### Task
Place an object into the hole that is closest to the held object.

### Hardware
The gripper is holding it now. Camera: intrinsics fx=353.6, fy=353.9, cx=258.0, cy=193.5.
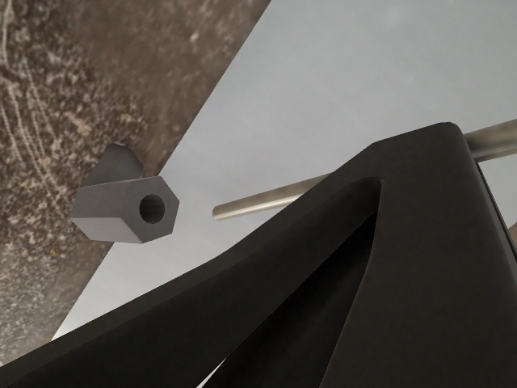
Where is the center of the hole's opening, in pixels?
(152, 208)
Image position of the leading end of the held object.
(217, 213)
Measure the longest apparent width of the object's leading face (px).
16 px
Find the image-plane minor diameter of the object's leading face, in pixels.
13 px
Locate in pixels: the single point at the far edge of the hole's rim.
(165, 208)
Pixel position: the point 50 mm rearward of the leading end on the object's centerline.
(366, 175)
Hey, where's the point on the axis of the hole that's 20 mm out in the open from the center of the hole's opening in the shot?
(192, 207)
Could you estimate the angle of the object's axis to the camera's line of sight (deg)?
34°
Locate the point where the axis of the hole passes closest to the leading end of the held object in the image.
(207, 207)
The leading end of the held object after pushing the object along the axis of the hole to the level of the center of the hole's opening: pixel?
(161, 214)
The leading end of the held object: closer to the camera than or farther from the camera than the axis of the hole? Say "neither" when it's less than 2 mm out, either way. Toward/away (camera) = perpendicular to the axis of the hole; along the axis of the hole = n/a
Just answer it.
farther
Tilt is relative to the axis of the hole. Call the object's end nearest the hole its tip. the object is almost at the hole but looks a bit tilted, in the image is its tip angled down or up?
its tip is angled down.
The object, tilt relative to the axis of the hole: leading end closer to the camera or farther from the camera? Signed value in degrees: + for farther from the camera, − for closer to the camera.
+11
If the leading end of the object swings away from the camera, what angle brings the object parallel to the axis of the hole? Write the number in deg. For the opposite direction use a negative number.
-11
